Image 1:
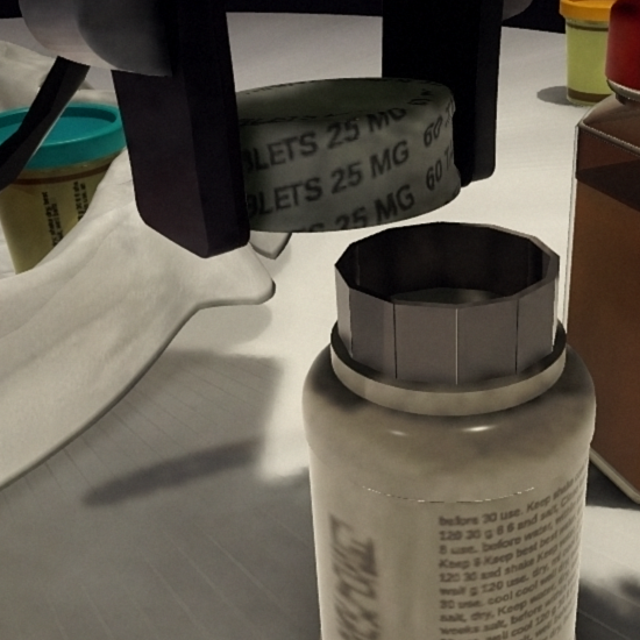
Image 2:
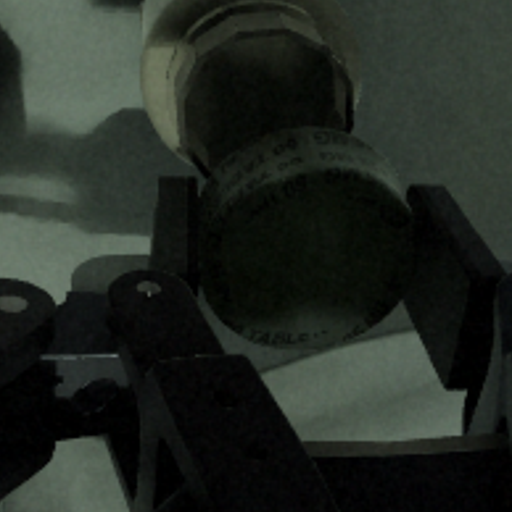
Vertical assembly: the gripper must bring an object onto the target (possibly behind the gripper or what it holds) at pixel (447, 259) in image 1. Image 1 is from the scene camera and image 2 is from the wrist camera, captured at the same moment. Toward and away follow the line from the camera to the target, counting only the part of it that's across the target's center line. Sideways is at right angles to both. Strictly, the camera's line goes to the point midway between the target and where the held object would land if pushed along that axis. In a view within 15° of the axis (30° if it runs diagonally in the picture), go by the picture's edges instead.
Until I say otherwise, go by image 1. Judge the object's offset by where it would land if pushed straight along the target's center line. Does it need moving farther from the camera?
No.

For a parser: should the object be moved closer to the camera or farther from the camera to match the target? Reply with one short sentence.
It should be moved closer to the camera.

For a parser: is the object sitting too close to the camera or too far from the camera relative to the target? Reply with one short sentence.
It is too far from the camera.

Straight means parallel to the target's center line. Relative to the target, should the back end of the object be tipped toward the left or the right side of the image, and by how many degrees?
Toward the right side, 3 degrees

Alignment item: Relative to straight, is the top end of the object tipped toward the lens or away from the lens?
The top end is tipped 5° away from the lens.

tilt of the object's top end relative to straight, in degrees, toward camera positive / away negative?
-5°

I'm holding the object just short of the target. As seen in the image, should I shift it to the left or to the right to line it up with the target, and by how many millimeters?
To the right, 17 mm

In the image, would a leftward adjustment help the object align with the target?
No

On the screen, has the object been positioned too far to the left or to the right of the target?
It has been positioned too far to the left.
